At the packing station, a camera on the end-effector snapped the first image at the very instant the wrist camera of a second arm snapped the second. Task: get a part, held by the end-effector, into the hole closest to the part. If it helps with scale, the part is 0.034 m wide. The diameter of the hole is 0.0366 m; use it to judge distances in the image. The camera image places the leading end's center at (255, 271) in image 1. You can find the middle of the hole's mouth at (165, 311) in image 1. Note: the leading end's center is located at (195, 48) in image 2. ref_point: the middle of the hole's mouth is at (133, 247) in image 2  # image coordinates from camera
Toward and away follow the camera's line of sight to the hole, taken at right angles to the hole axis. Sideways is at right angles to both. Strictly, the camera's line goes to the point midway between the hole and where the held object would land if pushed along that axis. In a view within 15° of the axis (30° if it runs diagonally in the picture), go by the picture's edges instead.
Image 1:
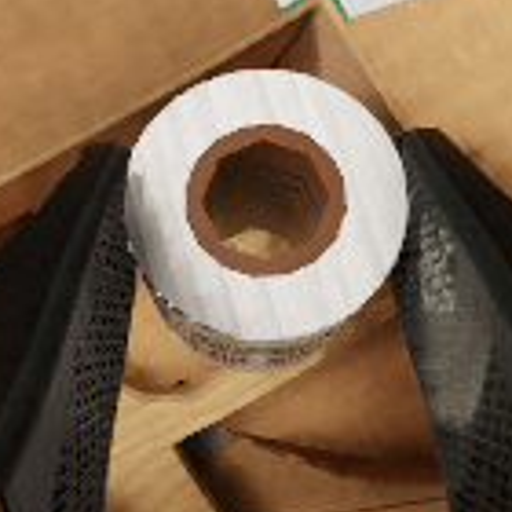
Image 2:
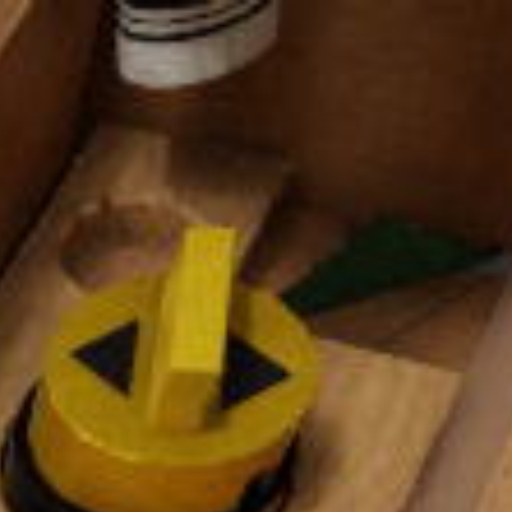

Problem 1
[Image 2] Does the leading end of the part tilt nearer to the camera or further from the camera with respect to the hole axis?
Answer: nearer
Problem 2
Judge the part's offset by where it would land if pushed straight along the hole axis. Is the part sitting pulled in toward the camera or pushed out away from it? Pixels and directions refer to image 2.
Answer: Pushed out away from the camera, 18.9 mm.
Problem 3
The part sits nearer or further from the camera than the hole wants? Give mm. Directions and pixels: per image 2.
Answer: Further, 18.9 mm.
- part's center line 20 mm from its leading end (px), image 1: (259, 246)
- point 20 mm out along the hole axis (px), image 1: (164, 324)
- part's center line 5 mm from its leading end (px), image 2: (196, 26)
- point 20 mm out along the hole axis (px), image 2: (152, 180)
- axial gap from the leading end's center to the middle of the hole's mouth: 4.13 cm
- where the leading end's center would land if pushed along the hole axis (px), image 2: (150, 198)
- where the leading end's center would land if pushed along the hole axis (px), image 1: (237, 255)
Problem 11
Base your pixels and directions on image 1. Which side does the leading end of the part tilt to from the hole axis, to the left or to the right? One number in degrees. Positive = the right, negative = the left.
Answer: 4
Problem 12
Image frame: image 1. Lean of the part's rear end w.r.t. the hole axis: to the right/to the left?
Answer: left
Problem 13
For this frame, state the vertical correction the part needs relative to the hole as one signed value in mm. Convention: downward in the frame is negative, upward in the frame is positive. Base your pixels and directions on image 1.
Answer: -11.8 mm
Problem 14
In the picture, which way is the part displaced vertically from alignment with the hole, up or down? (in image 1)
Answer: Up
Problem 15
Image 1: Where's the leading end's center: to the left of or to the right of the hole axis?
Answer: right
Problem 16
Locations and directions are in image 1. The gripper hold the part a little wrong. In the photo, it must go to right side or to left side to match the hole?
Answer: Left side
